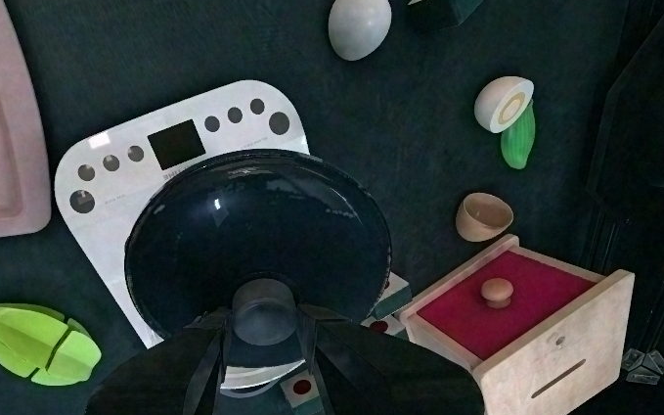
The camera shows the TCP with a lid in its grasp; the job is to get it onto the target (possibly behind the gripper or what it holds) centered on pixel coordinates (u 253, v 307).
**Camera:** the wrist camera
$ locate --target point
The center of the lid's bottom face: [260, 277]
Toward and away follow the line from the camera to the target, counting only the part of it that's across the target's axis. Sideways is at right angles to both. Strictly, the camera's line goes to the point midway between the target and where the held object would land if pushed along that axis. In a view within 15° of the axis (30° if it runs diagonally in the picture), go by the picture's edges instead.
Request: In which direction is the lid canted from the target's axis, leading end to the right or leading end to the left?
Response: Right
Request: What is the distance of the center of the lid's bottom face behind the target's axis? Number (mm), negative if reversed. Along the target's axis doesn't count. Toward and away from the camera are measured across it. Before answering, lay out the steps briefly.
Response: Leading end at [260, 277], target at [253, 307]
Gap along the axis ≈ 26.3 mm
Pushed straight on, it lands at [244, 256]
Its miss has a component of 47.0 px toward the viewer
Scale that way ≈ 1.6 px/mm
Offset = 47.0 / 1.6 = 29.4 mm
So: -29.4
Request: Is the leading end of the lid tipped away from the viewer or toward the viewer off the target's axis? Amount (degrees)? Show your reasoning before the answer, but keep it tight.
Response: Leading end at [260, 277]
20 mm back along its center line: [263, 307]
If it were straight, that would be at [275, 297]
The difference has a component of 3.5 px away from the viewer
At about 2.01 px/mm, that's 3.5 / 2.01 = 1.7 mm
Its tail end leans asin(1.7 / 20) = 5° that way, so its leading end points toward the viewer
So: Toward, 5°
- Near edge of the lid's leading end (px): [184, 168]
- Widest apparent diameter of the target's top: 210 px
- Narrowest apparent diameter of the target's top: 175 px
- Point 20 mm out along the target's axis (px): [265, 326]
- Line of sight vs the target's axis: 34°
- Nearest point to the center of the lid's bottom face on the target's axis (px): [269, 332]
